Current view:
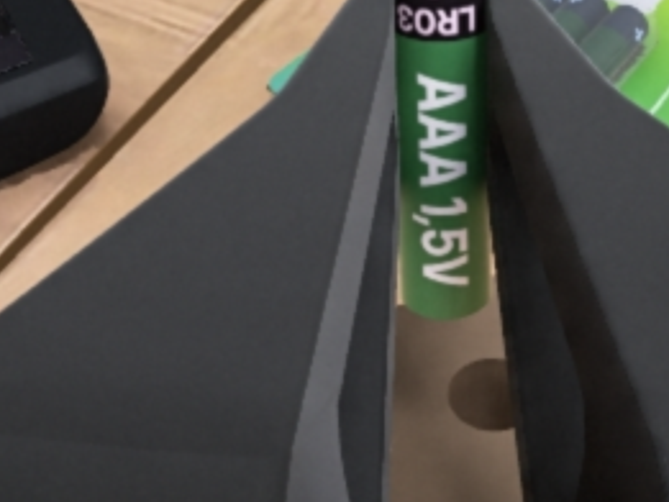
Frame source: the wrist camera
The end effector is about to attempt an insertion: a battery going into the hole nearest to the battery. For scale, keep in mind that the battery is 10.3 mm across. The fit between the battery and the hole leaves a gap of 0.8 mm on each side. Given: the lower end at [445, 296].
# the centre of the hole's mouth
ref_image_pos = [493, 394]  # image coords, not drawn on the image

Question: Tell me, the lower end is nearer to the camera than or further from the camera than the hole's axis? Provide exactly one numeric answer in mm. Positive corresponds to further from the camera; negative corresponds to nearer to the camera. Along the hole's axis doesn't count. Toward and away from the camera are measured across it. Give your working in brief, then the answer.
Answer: Lower end at [445, 296], hole at [493, 394]
Gap along the axis ≈ 25.3 mm
Pushed straight in, it lands at [445, 408]
Its miss has a component of 15.7 px nearer to the camera
Scale that way ≈ 6.22 px/mm
Offset = 15.7 / 6.22 = 2.5 mm
Answer: -2.5

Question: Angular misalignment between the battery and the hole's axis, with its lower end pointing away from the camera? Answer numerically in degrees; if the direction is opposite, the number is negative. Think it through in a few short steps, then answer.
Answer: Lower end at [445, 296]
30 mm back along its center line: [440, 60]
If it were straight, that would be at [447, 110]
The difference has a component of 60.5 px further from the camera
At about 6.66 px/mm, that's 60.5 / 6.66 = 9.1 mm
Its top leans asin(9.1 / 30) = 18° that way, so its lower end points nearer to the camera
Answer: -18

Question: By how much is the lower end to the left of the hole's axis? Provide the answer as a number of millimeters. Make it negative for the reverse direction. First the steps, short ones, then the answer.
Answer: Lower end at [445, 296], hole at [493, 394]
Gap along the axis ≈ 25.3 mm
Pushed straight in, it lands at [445, 408]
Its miss has a component of 47.3 px to the left
Scale that way ≈ 7.77 px/mm
Offset = 47.3 / 7.77 = 6.1 mm
Answer: +6.1

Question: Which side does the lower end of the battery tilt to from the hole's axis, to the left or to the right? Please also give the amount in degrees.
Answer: 2° right
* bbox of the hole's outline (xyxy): [447, 358, 538, 431]
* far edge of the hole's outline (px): [493, 358]
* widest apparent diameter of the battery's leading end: 91 px
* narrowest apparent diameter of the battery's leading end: 50 px
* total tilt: 18°
